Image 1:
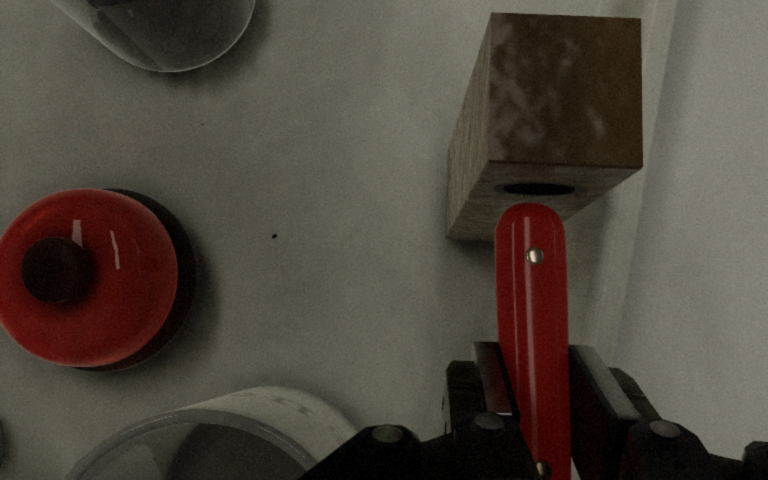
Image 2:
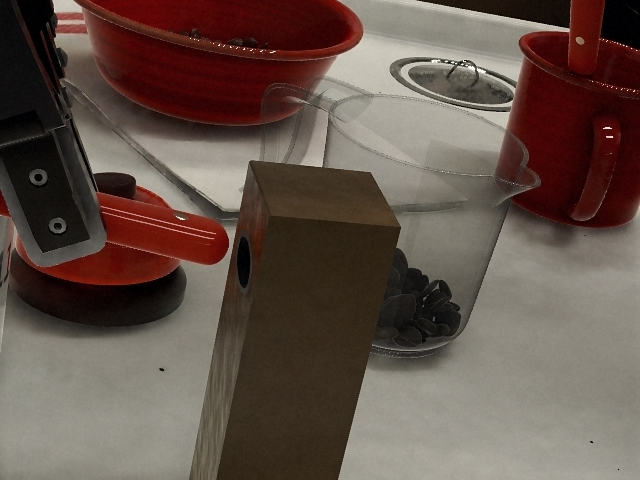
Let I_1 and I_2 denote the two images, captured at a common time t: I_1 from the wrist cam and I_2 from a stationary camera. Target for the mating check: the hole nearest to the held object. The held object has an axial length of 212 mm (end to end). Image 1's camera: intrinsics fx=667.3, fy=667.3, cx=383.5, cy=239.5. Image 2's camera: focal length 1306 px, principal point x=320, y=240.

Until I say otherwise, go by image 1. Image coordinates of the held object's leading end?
x=528, y=203
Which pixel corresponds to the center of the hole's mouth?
x=538, y=189
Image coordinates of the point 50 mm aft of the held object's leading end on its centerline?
x=535, y=403
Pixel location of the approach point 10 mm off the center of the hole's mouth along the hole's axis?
x=538, y=226
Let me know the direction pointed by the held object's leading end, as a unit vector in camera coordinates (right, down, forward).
[0.04, -0.95, 0.31]
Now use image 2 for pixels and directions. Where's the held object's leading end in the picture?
x=227, y=246
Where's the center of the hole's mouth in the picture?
x=243, y=262
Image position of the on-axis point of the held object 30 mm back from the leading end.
x=124, y=222
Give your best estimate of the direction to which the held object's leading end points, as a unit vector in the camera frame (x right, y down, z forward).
[0.91, 0.22, 0.34]
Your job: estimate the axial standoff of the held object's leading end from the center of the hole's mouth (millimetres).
4.6 mm
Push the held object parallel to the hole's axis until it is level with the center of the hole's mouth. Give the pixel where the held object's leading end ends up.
x=243, y=247
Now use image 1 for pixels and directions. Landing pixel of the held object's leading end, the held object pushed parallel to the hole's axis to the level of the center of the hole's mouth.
x=529, y=186
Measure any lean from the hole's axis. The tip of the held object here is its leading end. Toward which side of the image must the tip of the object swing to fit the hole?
Right
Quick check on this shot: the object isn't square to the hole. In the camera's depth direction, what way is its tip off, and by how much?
Away from the camera, 9°
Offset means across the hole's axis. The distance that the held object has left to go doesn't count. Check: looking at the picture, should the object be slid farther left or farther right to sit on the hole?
Farther right
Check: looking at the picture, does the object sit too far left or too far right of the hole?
Too far left
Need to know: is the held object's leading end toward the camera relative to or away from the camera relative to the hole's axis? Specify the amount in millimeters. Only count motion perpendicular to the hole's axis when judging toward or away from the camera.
Toward, 3.5 mm
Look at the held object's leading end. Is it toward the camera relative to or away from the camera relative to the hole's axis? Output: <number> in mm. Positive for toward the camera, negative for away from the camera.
3.5
